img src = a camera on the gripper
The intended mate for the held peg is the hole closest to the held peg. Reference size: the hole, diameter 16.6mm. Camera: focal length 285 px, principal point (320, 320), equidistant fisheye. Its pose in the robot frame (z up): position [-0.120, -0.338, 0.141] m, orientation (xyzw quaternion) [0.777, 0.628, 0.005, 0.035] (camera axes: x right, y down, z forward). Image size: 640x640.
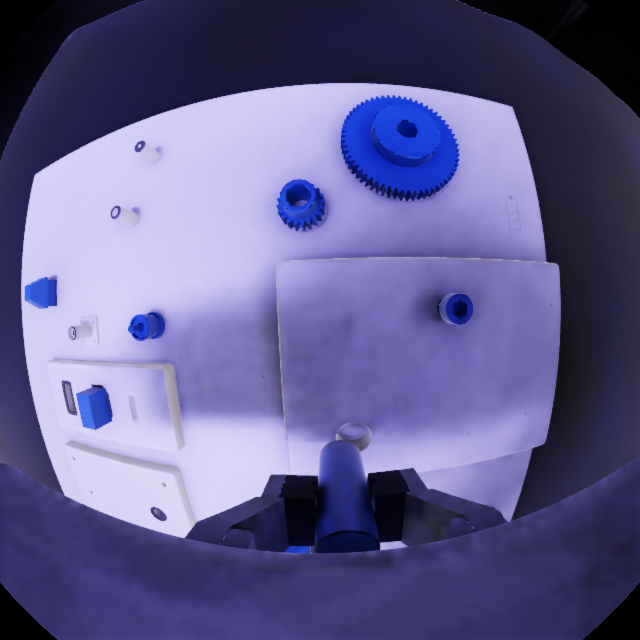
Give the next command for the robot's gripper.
Move the held peg 7 mm to the right and 4 mm away from the viewer. Then push it straight in.
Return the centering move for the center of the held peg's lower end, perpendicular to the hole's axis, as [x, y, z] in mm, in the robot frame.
[4.4, 6.3, 0.0]
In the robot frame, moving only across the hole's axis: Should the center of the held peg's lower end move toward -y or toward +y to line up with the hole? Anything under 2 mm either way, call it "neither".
+y
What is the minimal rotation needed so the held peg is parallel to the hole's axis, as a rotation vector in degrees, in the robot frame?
[0, 0, 0]
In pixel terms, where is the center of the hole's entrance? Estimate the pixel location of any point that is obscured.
(353, 437)
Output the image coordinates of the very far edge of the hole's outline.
(355, 453)
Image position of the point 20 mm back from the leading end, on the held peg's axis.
(342, 486)
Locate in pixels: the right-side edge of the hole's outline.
(371, 435)
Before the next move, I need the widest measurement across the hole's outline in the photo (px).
36 px
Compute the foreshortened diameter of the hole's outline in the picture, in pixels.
31 px
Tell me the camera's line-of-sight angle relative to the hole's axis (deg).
28°
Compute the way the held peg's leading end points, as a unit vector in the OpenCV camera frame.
[0.03, -0.05, 1.00]
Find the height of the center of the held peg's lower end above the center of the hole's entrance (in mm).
23 mm
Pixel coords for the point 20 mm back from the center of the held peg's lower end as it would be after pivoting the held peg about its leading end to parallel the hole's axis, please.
(341, 486)
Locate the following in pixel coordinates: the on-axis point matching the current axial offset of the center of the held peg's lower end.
(358, 463)
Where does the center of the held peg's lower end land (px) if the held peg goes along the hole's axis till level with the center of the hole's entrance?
(338, 432)
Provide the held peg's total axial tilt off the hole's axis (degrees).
1°
